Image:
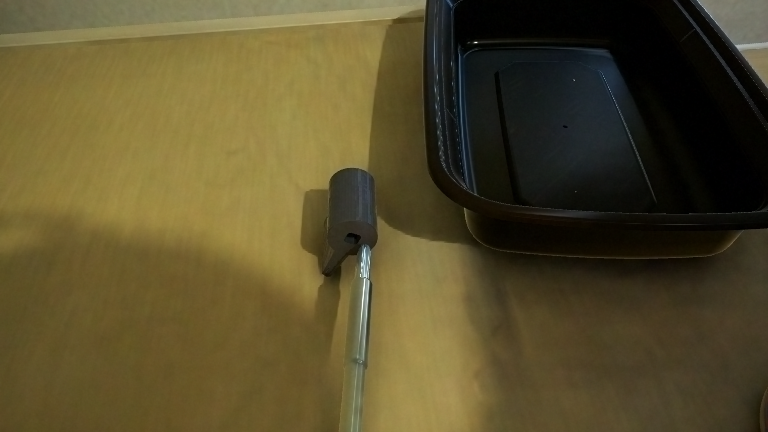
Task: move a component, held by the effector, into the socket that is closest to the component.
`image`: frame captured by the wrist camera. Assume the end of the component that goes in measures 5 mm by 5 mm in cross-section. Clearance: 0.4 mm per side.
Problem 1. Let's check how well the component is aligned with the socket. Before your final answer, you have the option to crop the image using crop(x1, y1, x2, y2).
crop(320, 180, 430, 290)
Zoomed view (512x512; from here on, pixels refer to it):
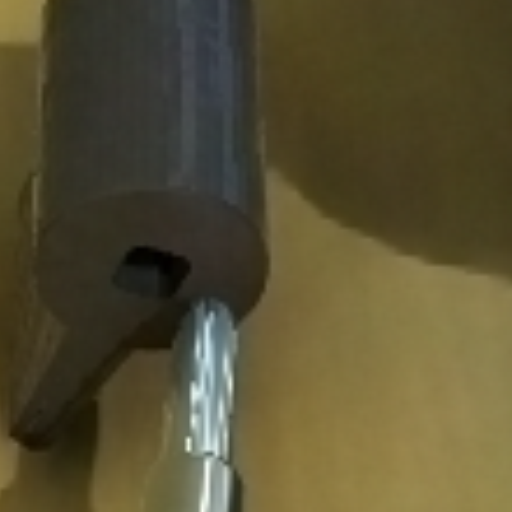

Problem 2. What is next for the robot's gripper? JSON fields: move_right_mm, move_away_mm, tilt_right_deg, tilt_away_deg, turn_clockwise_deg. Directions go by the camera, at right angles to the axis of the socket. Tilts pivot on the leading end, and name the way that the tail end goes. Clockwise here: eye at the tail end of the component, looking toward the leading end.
{"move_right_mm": -4.8, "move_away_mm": -0.2, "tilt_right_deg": 4, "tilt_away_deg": 5, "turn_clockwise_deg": 4}

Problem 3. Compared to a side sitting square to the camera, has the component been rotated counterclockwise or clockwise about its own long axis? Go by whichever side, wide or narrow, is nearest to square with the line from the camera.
Clockwise

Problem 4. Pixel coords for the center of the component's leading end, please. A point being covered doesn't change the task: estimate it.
[208, 296]

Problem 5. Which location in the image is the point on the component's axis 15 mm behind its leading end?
[198, 423]

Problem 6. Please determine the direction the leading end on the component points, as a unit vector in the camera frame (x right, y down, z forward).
[0.03, -0.63, 0.77]

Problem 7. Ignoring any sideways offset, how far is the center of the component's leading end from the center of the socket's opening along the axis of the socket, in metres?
0.0026 m

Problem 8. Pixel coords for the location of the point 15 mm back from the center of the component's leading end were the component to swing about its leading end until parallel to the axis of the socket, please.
[212, 435]

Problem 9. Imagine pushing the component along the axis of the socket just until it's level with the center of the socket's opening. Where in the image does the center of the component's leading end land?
[208, 274]
